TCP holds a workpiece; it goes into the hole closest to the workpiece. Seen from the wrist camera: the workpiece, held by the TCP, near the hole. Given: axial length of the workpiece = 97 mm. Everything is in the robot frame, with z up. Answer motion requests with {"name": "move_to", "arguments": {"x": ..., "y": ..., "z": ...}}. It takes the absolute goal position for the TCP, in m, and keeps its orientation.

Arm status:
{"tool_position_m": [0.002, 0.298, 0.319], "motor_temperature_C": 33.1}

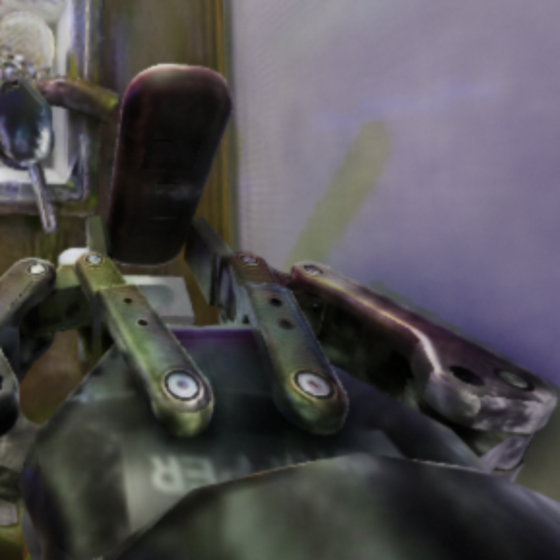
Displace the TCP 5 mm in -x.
{"name": "move_to", "arguments": {"x": -0.003, "y": 0.298, "z": 0.319}}
